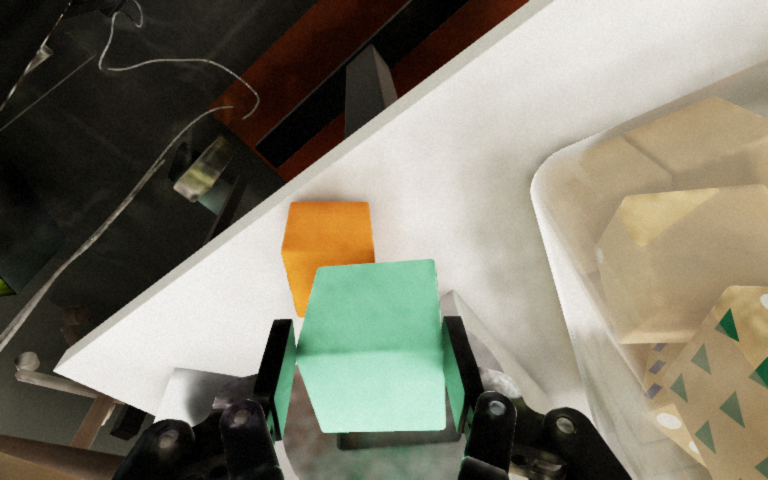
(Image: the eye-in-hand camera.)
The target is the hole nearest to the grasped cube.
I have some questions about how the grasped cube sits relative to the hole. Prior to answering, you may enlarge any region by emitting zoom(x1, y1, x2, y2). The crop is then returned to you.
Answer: zoom(260, 180, 560, 480)
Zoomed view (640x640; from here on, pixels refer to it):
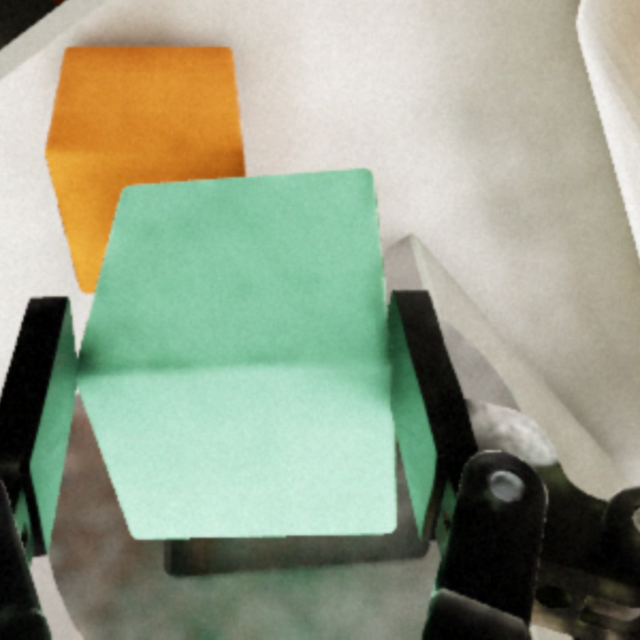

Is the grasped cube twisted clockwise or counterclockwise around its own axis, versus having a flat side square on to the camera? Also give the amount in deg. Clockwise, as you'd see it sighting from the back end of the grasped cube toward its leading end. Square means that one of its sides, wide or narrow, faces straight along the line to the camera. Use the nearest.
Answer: 14° clockwise

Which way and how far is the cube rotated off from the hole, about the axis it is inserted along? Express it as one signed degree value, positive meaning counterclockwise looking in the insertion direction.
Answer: -5°

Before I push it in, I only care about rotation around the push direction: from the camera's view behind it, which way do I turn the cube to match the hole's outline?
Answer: Counterclockwise

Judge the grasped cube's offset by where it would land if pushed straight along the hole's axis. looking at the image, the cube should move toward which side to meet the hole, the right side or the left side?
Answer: the right side

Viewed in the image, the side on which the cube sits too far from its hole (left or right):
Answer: Left

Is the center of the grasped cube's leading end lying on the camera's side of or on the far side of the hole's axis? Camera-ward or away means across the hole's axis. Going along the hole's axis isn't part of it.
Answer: camera's side

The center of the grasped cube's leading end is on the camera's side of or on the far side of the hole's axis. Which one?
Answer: camera's side

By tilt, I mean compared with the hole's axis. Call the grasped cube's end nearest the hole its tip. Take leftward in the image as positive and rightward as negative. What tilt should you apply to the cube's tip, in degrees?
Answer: 4°

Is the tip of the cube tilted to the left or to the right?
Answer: The tip is tilted to the right.
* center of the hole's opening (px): [288, 453]
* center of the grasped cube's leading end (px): [266, 430]
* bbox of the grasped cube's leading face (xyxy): [131, 336, 395, 542]
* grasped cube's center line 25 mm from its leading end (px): [251, 367]
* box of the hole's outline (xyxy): [161, 352, 432, 578]
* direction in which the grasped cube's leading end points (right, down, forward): [0.14, 0.79, 0.60]
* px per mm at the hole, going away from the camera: 3.5
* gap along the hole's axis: 0.0193 m
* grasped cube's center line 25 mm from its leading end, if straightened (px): [259, 367]
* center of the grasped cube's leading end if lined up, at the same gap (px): [285, 410]
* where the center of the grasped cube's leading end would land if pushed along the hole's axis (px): [271, 473]
